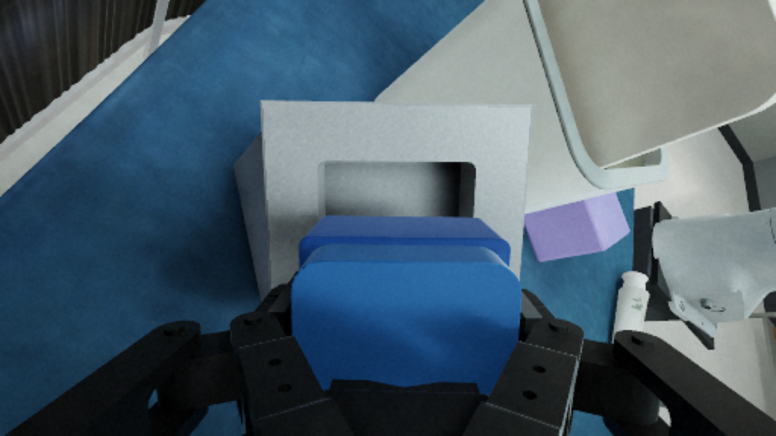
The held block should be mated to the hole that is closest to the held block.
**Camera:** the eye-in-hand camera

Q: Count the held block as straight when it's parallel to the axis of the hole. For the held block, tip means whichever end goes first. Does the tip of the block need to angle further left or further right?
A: Further left

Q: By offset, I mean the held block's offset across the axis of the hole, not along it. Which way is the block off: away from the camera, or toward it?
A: away

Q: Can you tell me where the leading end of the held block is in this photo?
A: (400, 294)

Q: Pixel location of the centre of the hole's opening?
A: (396, 238)

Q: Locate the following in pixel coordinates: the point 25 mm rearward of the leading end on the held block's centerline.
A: (402, 321)

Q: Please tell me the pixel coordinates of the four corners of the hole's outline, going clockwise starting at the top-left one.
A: (317, 160), (476, 162), (468, 309), (320, 311)

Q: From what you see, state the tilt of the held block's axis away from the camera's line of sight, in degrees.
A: 22

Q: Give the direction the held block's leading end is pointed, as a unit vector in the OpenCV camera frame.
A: [0.01, -0.19, 0.98]

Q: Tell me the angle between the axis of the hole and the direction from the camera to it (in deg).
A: 15

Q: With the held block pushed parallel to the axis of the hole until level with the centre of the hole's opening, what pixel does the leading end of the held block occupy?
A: (397, 279)
